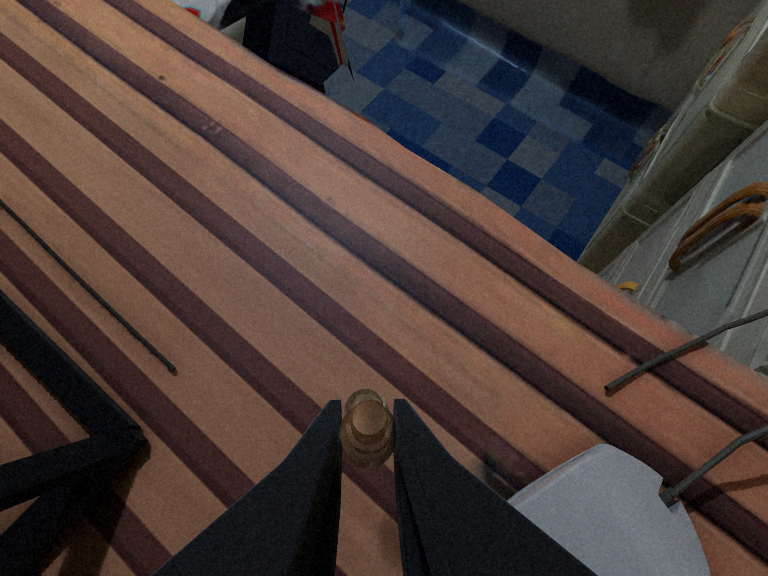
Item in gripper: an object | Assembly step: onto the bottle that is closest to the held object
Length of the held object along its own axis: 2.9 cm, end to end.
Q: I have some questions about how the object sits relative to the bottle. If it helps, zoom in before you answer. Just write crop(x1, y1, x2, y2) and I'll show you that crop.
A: crop(270, 370, 450, 550)
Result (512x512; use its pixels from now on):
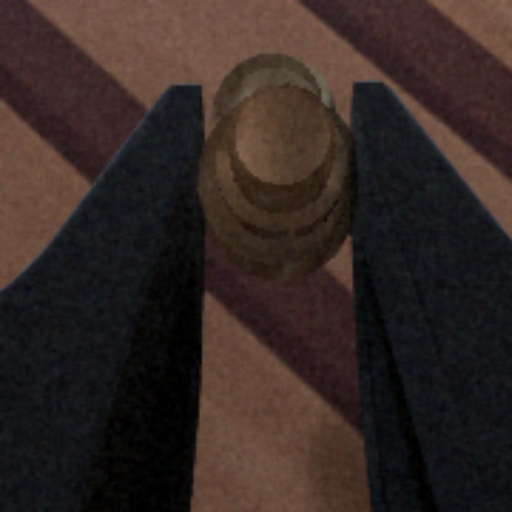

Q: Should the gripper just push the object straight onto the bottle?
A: No. Tilt the object's rear end 6° down in the image, pivoting on its lower end. Move the object 1.3 mm left and 9.8 mm up in the image. Then push it straight on.
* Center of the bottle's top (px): x=271, y=104
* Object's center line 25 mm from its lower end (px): x=281, y=146
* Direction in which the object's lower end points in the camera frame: [-0.03, 0.47, 0.88]

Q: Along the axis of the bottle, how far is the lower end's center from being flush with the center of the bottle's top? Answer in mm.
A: Unclear from nearly end-on: probably 6 to 20 mm. A look from the side would settle it.
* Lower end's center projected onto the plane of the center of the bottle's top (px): x=282, y=205
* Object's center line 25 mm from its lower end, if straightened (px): x=272, y=184
